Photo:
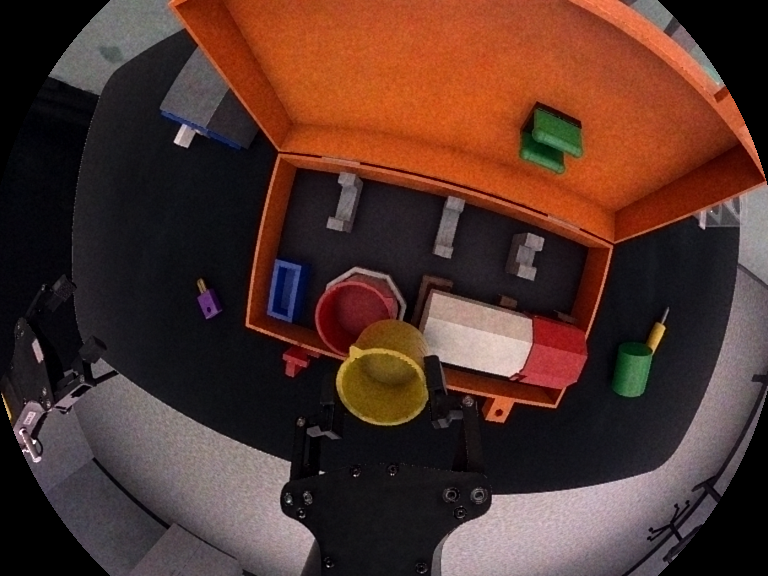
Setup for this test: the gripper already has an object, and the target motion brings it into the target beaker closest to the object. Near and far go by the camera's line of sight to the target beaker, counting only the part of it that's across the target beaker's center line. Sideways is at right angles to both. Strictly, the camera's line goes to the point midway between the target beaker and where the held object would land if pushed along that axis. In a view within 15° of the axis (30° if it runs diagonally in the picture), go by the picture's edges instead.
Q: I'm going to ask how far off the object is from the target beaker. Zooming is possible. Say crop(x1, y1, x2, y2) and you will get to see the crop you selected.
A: crop(290, 200, 510, 420)
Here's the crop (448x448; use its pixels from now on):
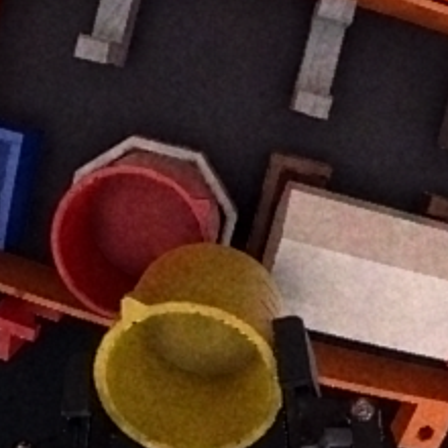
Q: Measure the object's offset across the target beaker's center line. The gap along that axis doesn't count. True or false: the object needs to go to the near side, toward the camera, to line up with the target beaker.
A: True
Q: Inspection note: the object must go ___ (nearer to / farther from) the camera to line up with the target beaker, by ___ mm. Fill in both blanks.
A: Nearer to, 2.8 mm
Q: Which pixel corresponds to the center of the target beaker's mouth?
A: x=127, y=246
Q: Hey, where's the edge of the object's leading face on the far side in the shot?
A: x=176, y=368
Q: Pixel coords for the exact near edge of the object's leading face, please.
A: x=242, y=251
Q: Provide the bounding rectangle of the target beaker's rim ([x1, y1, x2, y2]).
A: [57, 172, 202, 315]
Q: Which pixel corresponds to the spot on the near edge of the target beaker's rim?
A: x=160, y=180
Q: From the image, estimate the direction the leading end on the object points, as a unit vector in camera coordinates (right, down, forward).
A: [0.15, -0.22, 0.96]
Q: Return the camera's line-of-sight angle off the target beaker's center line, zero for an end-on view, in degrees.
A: 21 degrees
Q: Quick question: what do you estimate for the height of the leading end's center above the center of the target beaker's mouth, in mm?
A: 13.7 mm
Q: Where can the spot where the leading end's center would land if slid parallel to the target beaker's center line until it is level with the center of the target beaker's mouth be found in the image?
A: x=211, y=298
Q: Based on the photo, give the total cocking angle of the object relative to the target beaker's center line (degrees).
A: 4 degrees
